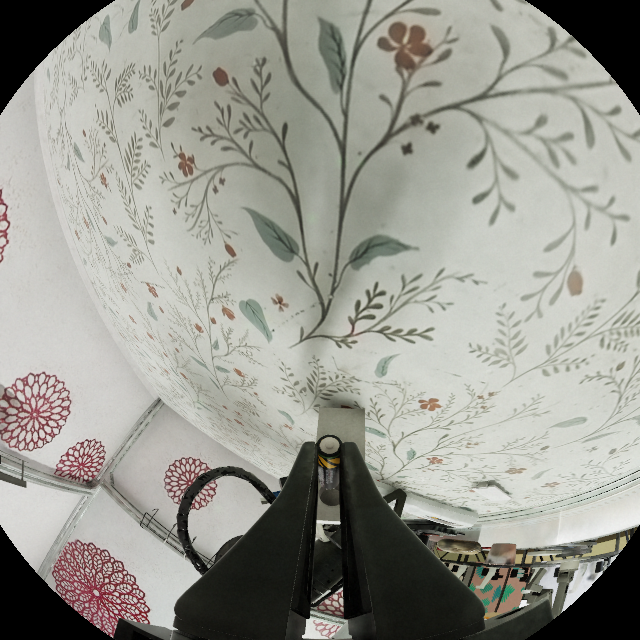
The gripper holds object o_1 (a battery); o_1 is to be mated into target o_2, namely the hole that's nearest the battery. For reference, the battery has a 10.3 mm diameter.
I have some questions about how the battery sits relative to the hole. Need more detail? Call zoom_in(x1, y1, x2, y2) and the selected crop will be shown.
zoom_in(290, 430, 390, 530)
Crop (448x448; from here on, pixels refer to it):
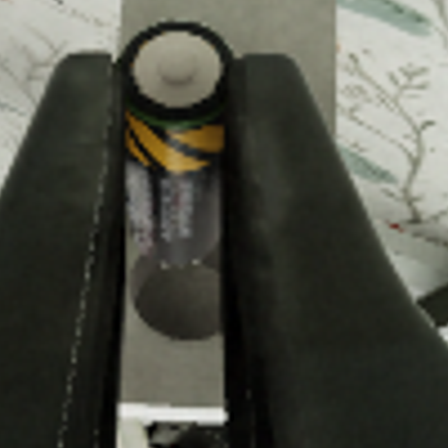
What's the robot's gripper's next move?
Tilt the battery's tail end 7° toward the bottom of the picture, pivoting on its leading end. Move the battery 2.0 mm right and 4.0 mm toward the bottom of the picture. Then push it straight in.
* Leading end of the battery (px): (175, 226)
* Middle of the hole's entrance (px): (189, 285)
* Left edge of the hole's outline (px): (129, 286)
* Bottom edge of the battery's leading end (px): (176, 267)
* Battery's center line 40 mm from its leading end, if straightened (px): (181, 137)
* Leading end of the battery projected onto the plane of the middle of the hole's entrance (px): (173, 257)
